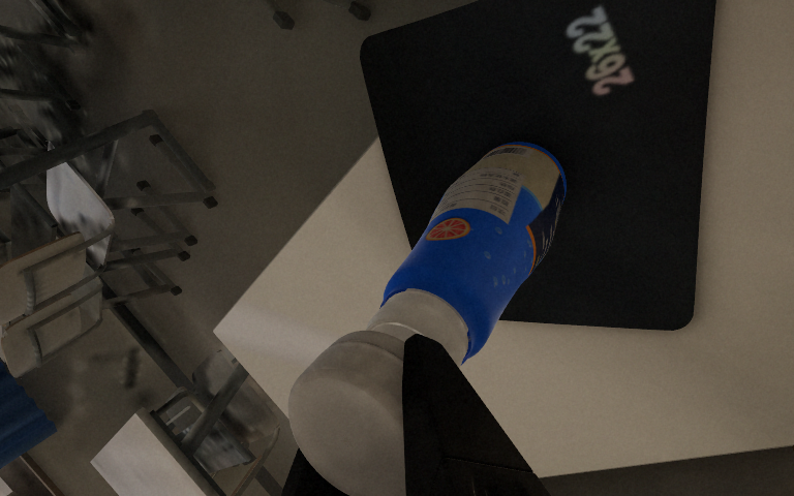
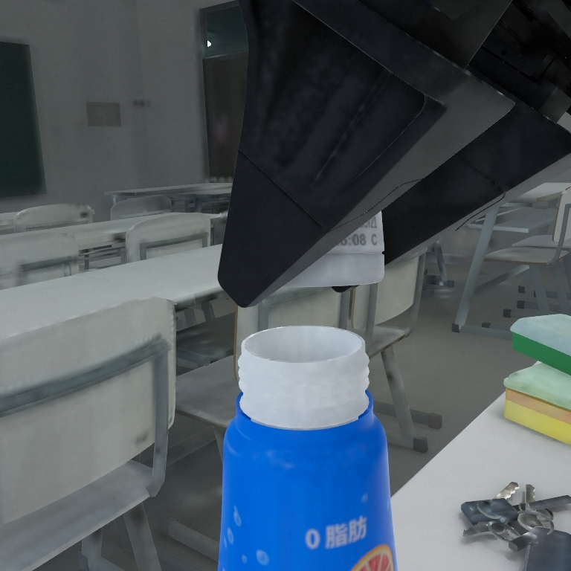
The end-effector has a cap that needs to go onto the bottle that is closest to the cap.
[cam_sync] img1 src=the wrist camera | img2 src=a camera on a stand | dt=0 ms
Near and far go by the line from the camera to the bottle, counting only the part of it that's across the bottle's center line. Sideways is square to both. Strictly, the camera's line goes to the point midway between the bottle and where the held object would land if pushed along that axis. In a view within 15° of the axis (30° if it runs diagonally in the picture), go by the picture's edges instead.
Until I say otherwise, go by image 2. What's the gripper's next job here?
Tilt the cap's tail end 9.4 deg toward the camera, pivoting on its leading end. Shift the cap 2.5 mm toward the camera. Then slide it straight on.
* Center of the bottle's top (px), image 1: (403, 360)
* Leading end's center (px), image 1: (383, 391)
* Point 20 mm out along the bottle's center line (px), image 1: (373, 405)
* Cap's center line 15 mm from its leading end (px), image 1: (357, 426)
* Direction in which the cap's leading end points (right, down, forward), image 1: [0.42, -0.28, 0.86]
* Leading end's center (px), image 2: (305, 282)
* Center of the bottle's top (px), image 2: (302, 342)
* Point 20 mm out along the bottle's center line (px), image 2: (301, 268)
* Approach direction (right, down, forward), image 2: [0.02, 0.97, 0.22]
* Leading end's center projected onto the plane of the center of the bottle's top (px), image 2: (306, 339)
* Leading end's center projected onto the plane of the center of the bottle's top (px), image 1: (406, 356)
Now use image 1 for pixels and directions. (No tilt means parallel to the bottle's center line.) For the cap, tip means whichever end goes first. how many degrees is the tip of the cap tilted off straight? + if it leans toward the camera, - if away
-9.1°
